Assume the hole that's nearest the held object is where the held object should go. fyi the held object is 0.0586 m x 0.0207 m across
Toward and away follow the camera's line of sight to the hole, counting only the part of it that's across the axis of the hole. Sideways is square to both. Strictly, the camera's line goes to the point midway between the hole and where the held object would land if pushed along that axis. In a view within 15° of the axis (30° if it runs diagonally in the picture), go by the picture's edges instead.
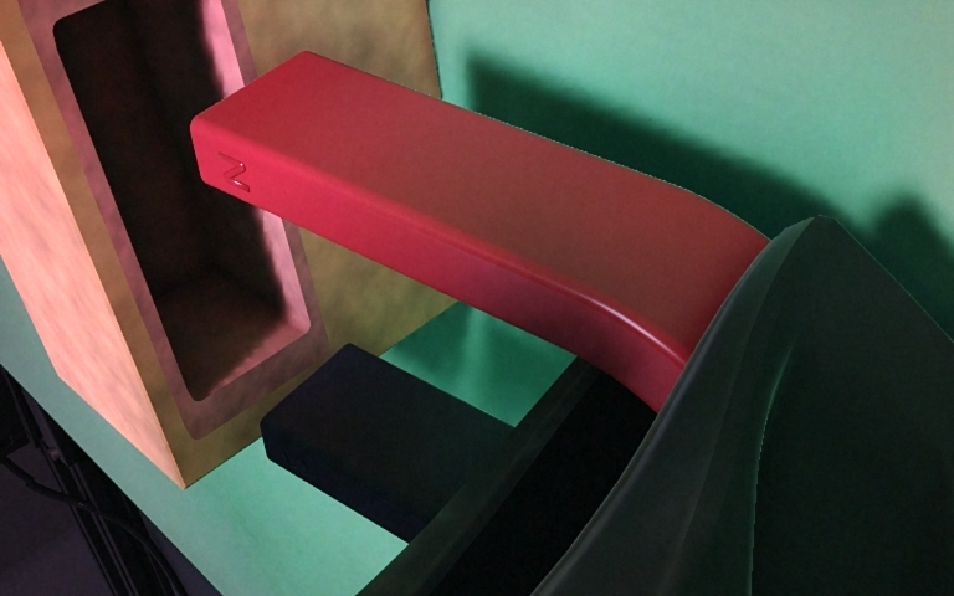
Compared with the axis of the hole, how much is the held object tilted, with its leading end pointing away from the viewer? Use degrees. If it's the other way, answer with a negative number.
-11.6
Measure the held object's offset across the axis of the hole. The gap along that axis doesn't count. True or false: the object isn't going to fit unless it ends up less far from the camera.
True
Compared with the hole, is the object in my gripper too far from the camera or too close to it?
It's too far from the camera.
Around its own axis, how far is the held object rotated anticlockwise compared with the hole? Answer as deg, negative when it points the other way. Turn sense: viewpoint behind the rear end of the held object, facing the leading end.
-1.0
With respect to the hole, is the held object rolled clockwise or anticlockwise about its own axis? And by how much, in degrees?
1.0° clockwise
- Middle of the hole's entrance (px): (200, 200)
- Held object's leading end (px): (283, 271)
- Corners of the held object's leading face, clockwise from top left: (185, 119), (307, 45), (352, 378), (262, 459)
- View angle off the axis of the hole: 36.9°
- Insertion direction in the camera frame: [-0.69, -0.37, 0.62]
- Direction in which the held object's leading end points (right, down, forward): [-0.81, -0.37, 0.45]
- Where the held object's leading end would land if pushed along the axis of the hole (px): (236, 242)
